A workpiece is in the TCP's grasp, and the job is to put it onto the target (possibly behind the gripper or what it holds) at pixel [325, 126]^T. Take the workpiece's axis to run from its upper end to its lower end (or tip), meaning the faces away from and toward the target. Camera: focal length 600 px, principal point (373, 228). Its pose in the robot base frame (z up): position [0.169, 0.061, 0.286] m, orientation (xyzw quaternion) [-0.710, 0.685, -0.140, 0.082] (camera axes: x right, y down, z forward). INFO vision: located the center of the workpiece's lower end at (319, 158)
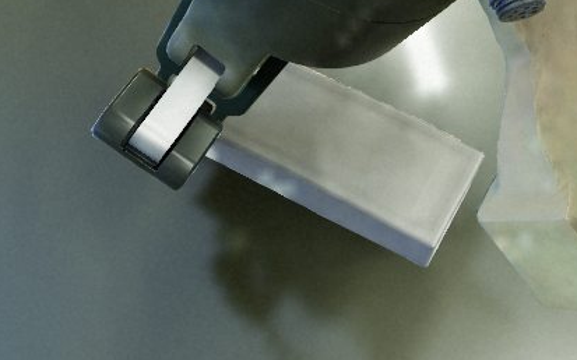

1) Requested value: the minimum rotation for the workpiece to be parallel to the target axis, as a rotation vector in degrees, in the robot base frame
[2, -4, 0]
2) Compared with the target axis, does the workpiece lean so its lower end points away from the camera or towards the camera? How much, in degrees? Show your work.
If it were straight, the workpiece would be seen about 25° from end-on
It's seen about 28° from end-on
Its upper end leans 28 - 25 = 3° away from the camera, so its lower end points towards the camera
Final answer: Towards, 3°
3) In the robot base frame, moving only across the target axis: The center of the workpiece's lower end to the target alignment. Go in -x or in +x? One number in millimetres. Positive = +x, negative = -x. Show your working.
Move right ≈ 2.4 mm, along [0.04, -1.00, 0.00]
Move away from the camera ≈ 22.4 mm, along [1.00, 0.04, 0.00]
x: 2.4 × 0.04 + 22.4 × 1.0 = 22.5 mm
Final answer: 22.5
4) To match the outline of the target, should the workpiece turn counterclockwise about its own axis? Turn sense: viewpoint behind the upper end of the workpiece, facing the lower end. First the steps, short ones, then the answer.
Across its lower end, its midline runs from (197, 97) to (449, 224)
Matched to the target, that would run from (194, 102) to (452, 218)
So it's rolled about 3° clockwise
Final answer: Yes
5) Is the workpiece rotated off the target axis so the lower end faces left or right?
Right
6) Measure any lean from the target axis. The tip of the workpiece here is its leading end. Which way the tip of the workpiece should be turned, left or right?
It should be turned to the left.
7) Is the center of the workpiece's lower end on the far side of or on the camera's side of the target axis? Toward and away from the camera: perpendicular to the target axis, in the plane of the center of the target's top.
Camera's side
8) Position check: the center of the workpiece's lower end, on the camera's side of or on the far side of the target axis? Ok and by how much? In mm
Camera's side, 22.4 mm
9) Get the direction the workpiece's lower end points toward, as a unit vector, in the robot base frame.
[-0.07, -0.04, -1.00]
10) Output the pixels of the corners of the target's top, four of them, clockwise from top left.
(237, 33), (463, 138), (420, 227), (183, 114)
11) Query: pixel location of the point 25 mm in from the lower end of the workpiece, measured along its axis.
(317, 129)
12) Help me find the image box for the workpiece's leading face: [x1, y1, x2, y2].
[167, 60, 472, 270]
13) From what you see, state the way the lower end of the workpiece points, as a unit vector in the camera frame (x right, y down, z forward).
[-0.05, 0.37, 0.93]
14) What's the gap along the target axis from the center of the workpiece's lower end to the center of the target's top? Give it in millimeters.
11.4 mm
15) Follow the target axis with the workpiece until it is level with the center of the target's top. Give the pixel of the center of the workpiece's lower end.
(319, 169)
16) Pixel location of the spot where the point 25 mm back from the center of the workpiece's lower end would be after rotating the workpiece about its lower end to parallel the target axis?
(319, 133)
